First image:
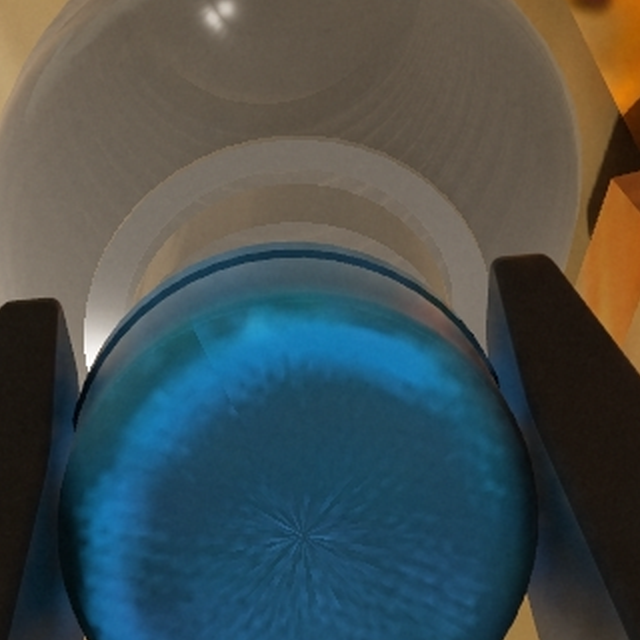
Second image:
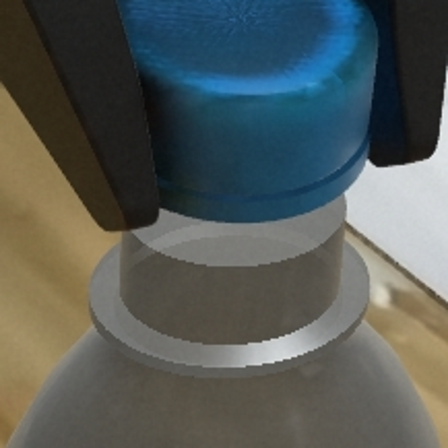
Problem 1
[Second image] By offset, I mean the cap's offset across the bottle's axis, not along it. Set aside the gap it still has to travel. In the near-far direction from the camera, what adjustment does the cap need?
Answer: Move it nearer the camera.

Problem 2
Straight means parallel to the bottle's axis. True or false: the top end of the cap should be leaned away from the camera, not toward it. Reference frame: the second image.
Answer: True

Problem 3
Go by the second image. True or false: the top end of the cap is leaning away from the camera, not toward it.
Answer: False

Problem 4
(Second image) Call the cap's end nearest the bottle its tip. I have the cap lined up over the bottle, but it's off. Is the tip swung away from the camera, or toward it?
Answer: Away from the camera.

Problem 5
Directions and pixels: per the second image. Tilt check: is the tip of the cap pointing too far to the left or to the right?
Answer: left
